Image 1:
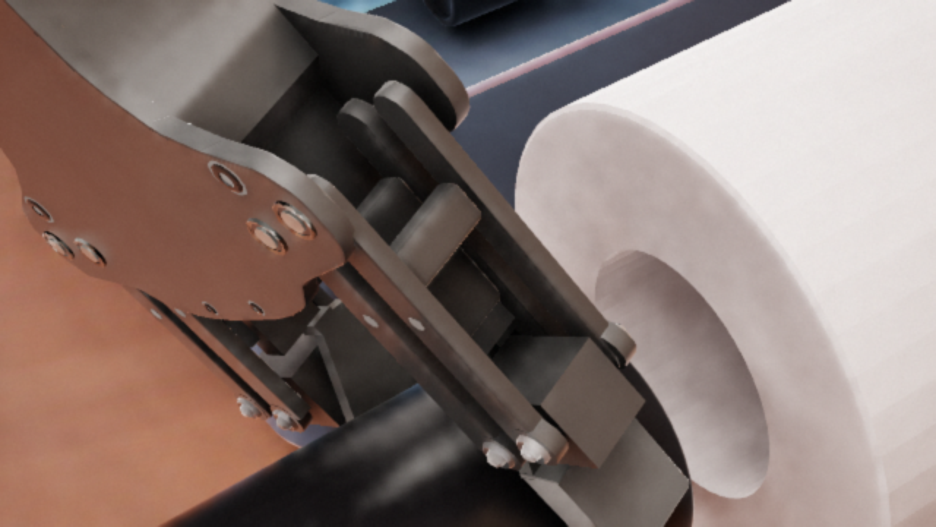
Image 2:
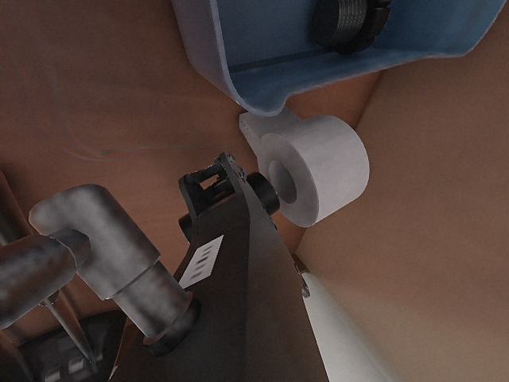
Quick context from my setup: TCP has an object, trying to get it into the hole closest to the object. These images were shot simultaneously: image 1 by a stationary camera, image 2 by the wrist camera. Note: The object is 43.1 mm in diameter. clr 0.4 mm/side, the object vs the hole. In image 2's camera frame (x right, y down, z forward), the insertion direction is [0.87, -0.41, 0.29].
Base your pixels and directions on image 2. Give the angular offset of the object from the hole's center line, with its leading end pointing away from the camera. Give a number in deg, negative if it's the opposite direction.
0
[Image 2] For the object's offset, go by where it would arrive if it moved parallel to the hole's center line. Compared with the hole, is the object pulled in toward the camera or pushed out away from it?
Pushed out
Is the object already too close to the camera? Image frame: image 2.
No
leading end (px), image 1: (598, 440)
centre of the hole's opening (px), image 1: (677, 375)
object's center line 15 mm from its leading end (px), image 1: (523, 483)
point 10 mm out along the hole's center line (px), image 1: (627, 402)
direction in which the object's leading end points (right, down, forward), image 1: [0.79, -0.38, 0.49]
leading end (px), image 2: (265, 191)
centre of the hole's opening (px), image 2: (281, 182)
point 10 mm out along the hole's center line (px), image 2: (272, 187)
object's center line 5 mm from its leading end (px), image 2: (260, 194)
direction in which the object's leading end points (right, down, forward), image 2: [0.80, -0.52, 0.30]
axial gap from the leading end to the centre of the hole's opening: 17.5 mm
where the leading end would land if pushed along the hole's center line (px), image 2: (280, 183)
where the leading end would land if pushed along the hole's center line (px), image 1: (686, 391)
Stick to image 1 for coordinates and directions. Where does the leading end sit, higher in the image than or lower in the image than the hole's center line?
lower
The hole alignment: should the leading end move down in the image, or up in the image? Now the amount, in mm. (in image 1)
2.9 mm up
